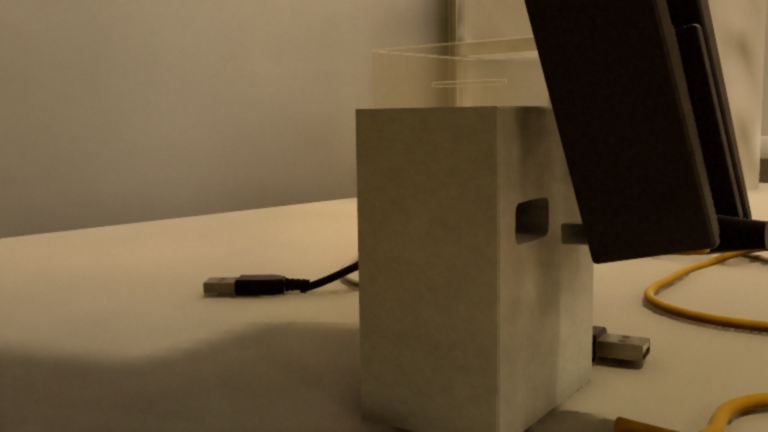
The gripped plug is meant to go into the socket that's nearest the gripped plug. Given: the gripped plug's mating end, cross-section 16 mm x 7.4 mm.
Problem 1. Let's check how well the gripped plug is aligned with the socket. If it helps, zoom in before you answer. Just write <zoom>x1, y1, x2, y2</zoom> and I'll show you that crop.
<zoom>428, 20, 768, 360</zoom>
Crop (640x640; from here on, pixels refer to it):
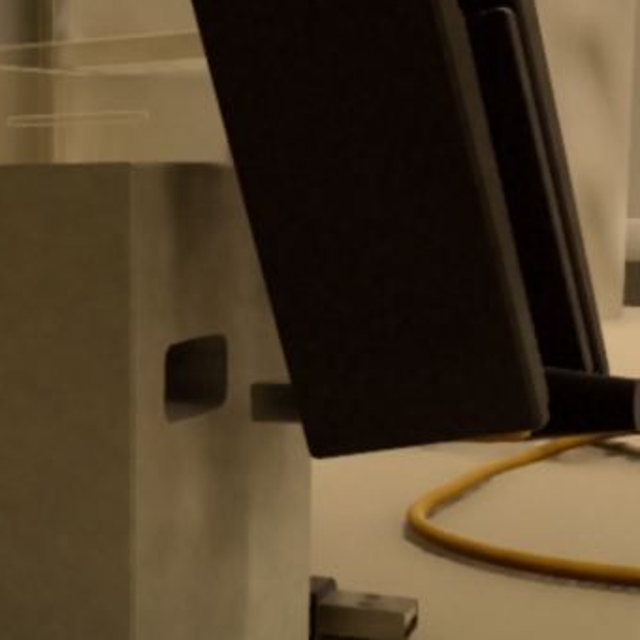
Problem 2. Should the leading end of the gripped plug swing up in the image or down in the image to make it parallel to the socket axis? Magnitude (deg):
up, 2.7°
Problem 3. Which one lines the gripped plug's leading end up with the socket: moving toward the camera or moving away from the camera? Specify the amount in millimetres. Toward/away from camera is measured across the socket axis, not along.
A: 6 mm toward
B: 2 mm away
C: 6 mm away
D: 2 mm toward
A
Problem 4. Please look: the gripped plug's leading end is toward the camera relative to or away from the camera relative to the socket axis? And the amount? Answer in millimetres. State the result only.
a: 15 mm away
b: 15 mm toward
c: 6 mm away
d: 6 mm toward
c
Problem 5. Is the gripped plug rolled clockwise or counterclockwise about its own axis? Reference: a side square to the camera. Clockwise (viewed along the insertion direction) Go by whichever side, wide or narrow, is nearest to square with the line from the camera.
counterclockwise
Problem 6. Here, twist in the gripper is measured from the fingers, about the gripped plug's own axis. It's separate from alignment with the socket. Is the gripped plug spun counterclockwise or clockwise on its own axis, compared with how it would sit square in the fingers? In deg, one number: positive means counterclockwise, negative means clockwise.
-5.5
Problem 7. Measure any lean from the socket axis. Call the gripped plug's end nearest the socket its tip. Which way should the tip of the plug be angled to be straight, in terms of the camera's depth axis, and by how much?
Toward the camera, 2.2°
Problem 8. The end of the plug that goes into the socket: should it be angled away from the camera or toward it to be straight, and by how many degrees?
Toward the camera, 2.2°
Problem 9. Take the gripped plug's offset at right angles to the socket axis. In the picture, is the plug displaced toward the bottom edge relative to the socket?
Yes
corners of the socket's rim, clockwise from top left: (164, 345), (227, 331), (226, 406), (164, 426)
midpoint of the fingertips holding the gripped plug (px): (462, 409)
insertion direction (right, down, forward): [-0.83, -0.05, 0.56]
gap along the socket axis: 7 mm
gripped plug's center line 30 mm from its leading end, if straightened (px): (546, 416)
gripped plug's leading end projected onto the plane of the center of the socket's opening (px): (215, 394)
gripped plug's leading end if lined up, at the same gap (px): (254, 380)
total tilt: 3.4°
